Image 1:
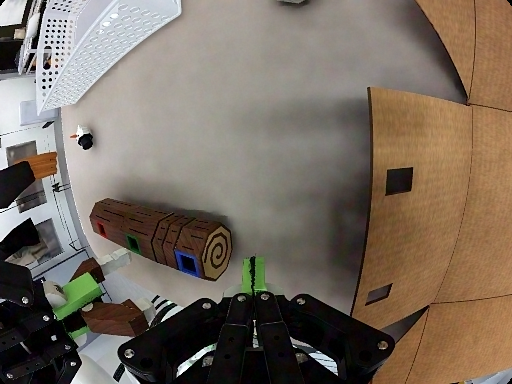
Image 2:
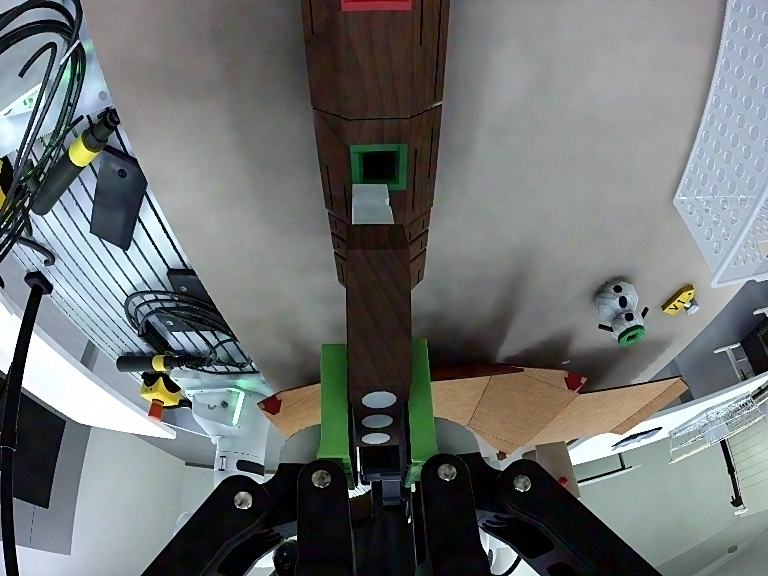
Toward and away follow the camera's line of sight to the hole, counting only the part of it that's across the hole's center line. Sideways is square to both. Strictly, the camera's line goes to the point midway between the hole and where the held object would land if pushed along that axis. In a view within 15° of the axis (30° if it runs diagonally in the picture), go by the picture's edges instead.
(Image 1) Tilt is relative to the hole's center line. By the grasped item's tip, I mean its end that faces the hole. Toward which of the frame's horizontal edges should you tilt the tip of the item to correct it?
Toward the top edge
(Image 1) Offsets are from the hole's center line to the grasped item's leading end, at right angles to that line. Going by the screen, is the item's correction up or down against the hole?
The correction is up on the screen.
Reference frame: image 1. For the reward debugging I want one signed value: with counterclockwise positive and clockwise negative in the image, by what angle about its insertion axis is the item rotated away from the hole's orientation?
-4°
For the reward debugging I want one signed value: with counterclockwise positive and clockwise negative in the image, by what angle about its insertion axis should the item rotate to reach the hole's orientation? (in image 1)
4°
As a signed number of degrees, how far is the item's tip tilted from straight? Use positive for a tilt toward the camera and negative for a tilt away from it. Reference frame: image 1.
+6°
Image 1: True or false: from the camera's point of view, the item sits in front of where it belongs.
True
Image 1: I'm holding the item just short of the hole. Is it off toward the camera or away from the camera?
It's off toward the camera.
